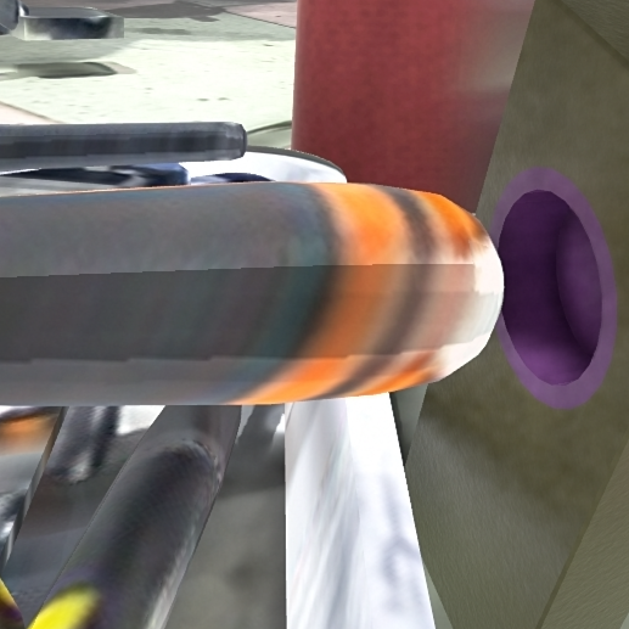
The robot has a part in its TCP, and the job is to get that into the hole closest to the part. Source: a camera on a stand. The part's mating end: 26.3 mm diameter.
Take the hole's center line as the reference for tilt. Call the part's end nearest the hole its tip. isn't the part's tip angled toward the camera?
no
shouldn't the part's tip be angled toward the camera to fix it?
yes
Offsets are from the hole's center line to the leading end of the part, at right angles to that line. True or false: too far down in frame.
False
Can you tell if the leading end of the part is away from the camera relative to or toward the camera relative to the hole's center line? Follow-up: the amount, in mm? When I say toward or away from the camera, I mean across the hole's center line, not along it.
away, 2.7 mm
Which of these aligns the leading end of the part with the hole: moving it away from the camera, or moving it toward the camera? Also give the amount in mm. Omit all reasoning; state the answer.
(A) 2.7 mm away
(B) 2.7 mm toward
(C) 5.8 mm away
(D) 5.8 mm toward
B
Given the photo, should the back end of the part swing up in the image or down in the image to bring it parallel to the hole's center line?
down
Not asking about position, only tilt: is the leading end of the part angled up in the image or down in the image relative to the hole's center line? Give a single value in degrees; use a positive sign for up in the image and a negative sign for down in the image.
-5
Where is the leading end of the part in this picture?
(484, 284)
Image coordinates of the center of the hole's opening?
(544, 287)
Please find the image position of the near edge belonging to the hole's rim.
(600, 280)
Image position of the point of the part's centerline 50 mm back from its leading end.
(104, 295)
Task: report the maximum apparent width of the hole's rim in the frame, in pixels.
198 px
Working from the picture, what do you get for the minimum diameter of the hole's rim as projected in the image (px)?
102 px
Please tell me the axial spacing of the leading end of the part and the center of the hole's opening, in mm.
8.3 mm
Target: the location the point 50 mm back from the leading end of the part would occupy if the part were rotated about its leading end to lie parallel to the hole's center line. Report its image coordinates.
(103, 335)
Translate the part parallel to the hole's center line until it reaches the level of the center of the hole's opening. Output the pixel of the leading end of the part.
(533, 278)
